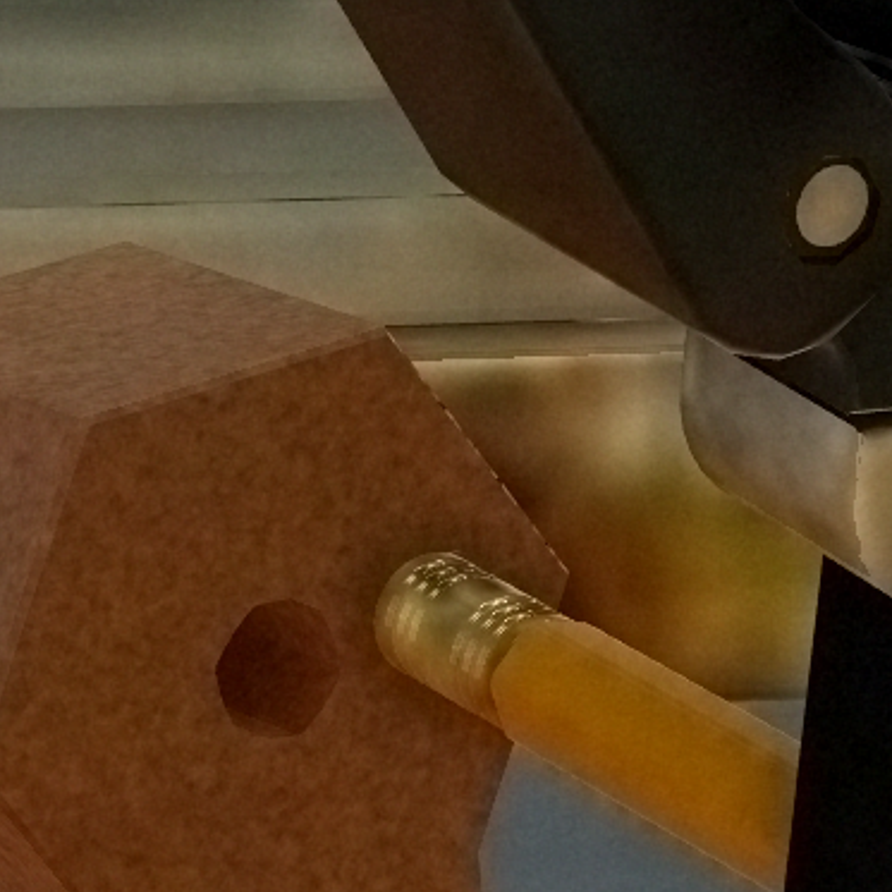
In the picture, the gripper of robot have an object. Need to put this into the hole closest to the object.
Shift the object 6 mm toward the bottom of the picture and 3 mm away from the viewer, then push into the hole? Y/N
No. Swing the object's back end 6° toward the top of the picture, pivoting on its leading end. Then make that move, and slide it straight in.
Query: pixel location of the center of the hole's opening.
(278, 669)
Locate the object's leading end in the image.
(429, 610)
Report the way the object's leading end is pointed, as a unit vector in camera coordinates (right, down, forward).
[-0.53, -0.29, 0.80]
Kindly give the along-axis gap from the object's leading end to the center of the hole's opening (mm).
16
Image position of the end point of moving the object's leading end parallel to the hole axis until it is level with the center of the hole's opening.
(279, 554)
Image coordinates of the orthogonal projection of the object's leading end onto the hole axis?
(428, 727)
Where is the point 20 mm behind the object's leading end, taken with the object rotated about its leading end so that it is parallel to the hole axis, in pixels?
(626, 682)
